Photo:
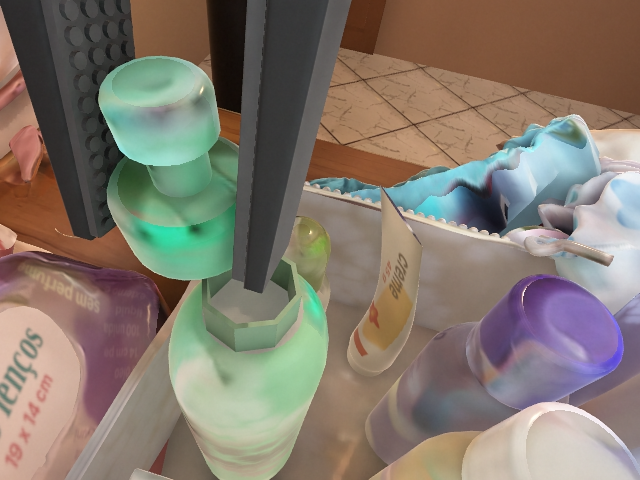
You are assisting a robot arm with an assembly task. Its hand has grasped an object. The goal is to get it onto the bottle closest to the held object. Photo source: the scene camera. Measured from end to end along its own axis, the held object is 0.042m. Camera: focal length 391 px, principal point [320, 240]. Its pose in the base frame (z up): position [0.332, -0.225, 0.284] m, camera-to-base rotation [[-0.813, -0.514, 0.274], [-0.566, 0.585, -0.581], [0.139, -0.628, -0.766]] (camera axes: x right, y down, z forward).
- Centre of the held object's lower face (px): [197, 224]
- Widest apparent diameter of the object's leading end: 133 px
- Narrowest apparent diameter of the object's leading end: 103 px
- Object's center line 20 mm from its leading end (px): [181, 170]
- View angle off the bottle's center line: 33°
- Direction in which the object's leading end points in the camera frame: [-0.08, 0.55, 0.83]
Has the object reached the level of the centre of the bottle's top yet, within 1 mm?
No
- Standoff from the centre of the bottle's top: 11.8 mm
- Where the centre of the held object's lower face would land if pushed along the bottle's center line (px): [201, 251]
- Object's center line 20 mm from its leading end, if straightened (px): [188, 164]
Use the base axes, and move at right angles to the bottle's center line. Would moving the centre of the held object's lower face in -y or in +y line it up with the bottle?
-y
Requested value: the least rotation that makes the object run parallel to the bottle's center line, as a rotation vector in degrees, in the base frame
[7, 1, 0]
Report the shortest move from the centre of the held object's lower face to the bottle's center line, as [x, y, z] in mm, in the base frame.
[-17.6, -0.8, 0.0]
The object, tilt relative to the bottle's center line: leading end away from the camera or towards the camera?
Away
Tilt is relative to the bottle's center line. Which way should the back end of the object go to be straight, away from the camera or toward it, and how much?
Away from the camera, 5 degrees.
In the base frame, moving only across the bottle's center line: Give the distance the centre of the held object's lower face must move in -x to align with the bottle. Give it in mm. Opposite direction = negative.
+17.6
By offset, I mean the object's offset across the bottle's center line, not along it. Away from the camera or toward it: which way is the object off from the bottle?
away
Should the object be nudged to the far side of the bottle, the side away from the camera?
No
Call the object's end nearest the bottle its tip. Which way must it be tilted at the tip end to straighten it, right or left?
left
